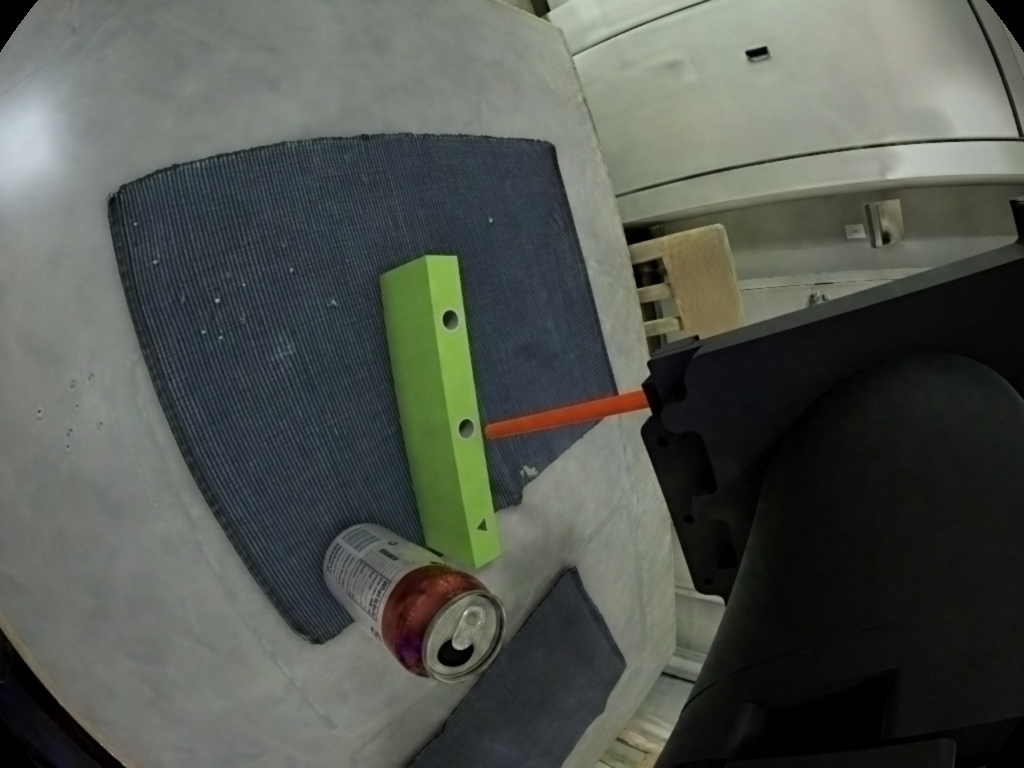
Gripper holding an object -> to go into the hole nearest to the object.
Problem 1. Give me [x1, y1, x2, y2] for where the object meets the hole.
[440, 380, 540, 480]
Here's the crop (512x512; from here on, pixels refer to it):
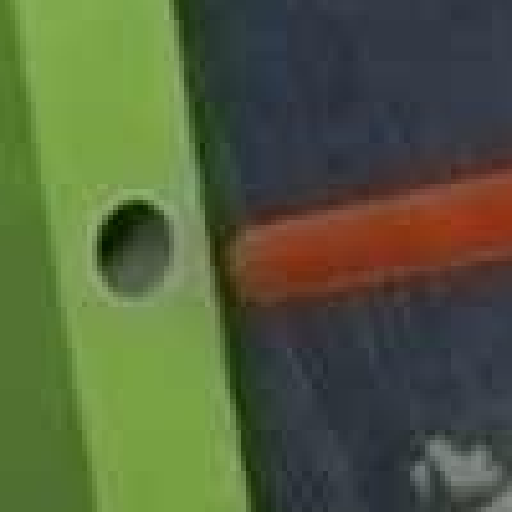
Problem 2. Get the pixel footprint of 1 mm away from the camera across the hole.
6.2
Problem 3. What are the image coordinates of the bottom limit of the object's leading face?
(255, 300)
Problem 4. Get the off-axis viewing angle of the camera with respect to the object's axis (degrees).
41°
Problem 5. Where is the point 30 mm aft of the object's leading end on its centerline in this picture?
(432, 229)
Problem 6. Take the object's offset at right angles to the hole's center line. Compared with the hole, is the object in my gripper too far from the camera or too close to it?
It's too far from the camera.
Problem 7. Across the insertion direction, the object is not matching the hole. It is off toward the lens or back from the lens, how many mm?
Back from the lens, 1.9 mm.
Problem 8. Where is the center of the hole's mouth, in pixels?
(135, 250)
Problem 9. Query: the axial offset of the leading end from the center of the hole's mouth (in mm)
19.9 mm
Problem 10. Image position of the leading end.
(255, 265)
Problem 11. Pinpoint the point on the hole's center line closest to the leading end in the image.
(243, 262)
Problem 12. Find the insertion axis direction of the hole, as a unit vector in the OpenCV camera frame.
[-0.72, 0.00, 0.70]
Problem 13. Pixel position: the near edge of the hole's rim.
(96, 245)
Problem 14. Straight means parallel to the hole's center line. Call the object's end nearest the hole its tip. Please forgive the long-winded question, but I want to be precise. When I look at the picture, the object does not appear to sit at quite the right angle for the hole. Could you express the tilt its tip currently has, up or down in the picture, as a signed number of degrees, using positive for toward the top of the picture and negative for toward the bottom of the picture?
-12°
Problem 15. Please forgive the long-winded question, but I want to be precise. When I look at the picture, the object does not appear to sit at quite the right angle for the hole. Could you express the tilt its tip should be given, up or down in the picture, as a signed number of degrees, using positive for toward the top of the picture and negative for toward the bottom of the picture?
+12°
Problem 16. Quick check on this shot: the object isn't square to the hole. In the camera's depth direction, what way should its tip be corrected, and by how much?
Toward the camera, 4°
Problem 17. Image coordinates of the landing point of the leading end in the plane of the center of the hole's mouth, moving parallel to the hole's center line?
(146, 252)
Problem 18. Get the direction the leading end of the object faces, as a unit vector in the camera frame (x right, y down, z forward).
[-0.68, 0.21, 0.71]
